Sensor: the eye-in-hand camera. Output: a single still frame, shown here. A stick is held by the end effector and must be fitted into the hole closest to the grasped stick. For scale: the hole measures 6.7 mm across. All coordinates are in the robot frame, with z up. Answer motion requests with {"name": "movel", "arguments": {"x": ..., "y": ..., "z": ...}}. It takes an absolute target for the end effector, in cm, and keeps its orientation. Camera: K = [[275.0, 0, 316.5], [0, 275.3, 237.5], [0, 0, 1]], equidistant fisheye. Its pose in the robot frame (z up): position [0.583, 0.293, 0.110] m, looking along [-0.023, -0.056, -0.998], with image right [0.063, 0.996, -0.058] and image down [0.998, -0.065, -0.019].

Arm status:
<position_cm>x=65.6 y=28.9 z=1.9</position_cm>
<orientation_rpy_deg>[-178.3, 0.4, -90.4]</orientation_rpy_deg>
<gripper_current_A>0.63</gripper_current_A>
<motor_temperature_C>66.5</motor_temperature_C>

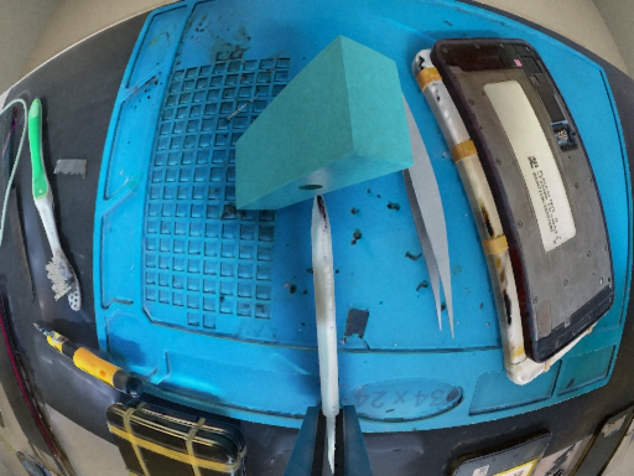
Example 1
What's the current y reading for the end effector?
28.9
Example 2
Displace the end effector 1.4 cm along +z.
{"name": "movel", "arguments": {"x": 65.6, "y": 28.9, "z": 3.3}}
